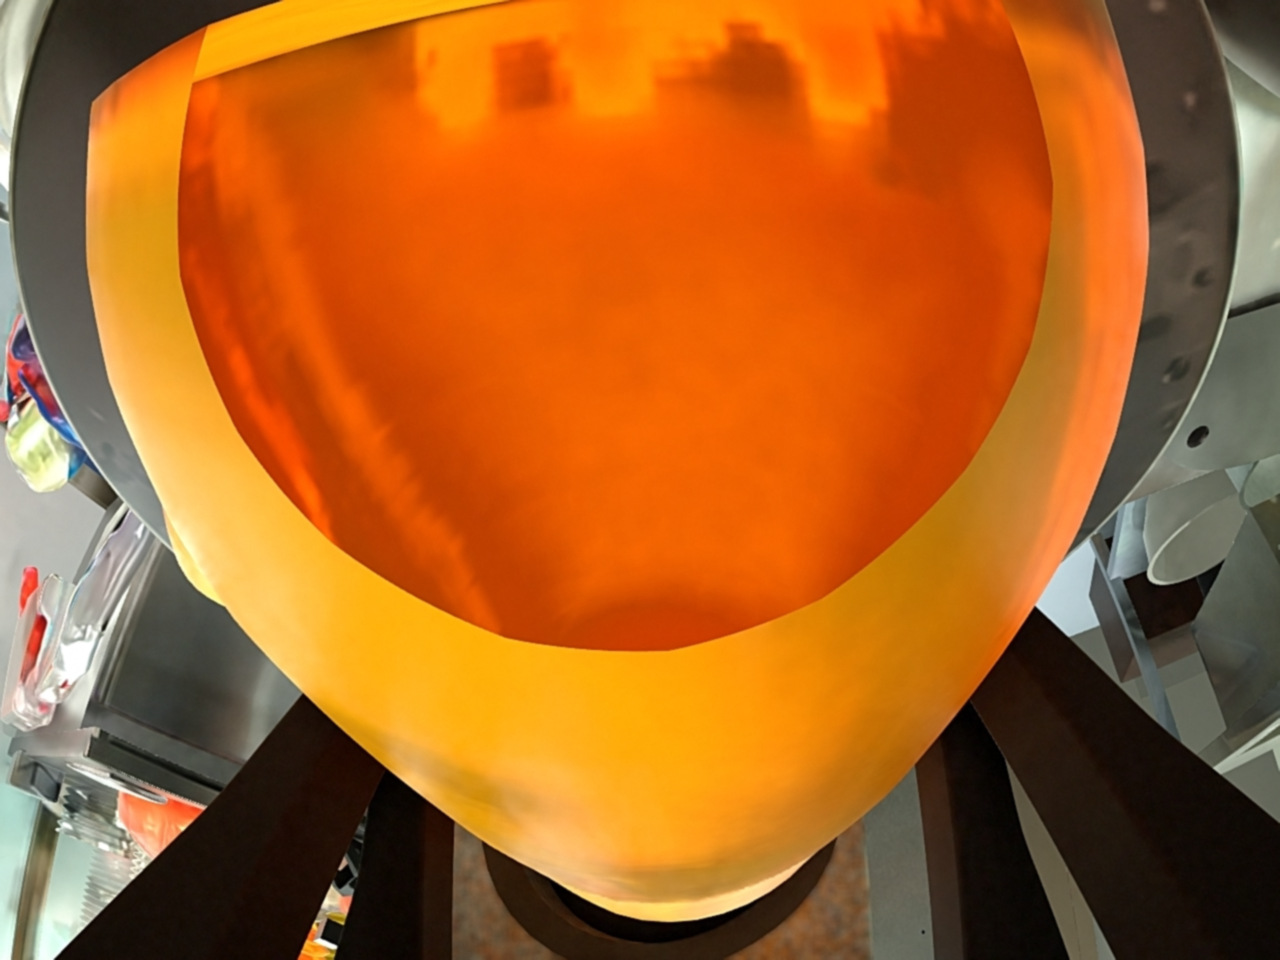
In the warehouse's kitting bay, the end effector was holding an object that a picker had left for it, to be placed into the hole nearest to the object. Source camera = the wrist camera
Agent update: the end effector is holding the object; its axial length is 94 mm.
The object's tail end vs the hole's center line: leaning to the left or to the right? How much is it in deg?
Right, 1.3°
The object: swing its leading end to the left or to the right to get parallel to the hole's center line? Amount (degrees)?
Right, 1.3°
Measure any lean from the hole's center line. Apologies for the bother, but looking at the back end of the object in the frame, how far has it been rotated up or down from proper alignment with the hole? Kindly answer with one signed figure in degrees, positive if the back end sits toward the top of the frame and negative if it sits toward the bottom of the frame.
+7.8°
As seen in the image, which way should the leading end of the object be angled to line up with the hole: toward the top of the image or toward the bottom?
top
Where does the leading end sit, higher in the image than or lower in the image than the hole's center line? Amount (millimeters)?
Higher, 0.8 mm
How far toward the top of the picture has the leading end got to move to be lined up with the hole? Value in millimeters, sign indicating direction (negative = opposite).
-0.8
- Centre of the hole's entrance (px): [657, 811]
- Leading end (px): [686, 783]
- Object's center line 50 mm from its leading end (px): [664, 564]
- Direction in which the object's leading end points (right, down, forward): [0.09, 0.74, 0.66]
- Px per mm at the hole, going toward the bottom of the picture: 5.6
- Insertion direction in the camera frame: [0.12, 0.64, 0.76]
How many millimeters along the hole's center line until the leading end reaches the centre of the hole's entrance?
Can't tell exactly when looking along the axis: about 7 to 20 mm. A side view would settle it.
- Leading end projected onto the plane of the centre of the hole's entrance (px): [691, 805]
